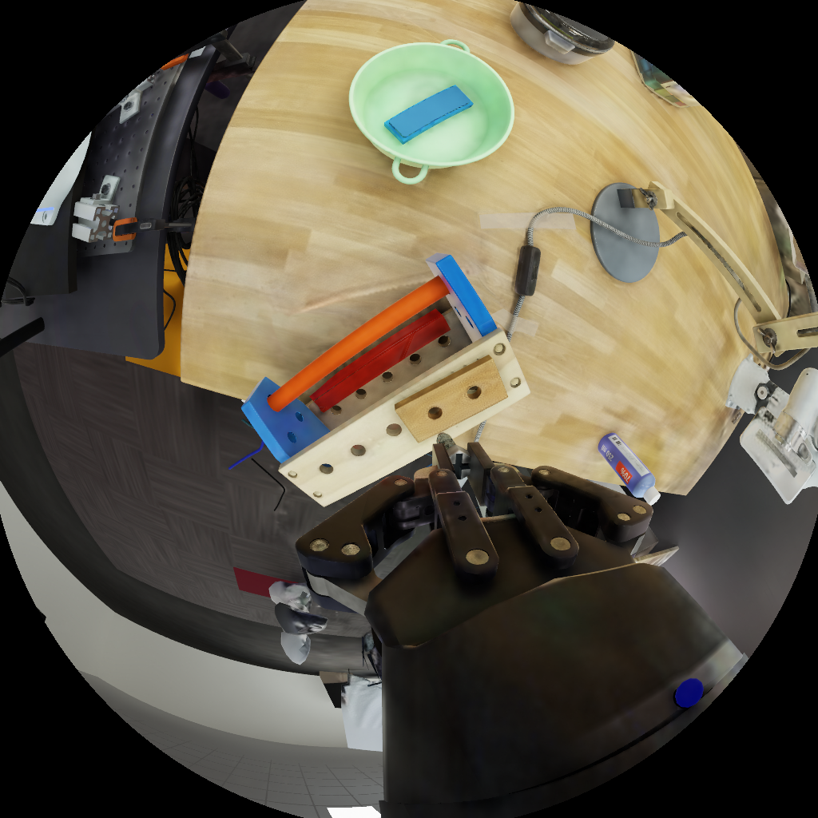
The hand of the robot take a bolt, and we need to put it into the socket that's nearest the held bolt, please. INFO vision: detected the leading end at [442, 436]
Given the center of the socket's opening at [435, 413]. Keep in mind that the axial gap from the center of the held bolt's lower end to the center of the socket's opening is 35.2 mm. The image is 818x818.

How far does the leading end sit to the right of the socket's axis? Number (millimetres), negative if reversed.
-0.5
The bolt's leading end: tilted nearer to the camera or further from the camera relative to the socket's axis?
Further
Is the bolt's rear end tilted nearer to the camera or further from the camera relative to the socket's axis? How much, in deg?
Nearer, 18 degrees
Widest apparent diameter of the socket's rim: 15 px
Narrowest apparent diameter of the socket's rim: 12 px
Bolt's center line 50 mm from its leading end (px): [458, 465]
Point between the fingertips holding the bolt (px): [455, 458]
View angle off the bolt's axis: 22 degrees
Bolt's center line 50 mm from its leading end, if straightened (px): [458, 487]
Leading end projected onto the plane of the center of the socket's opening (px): [433, 410]
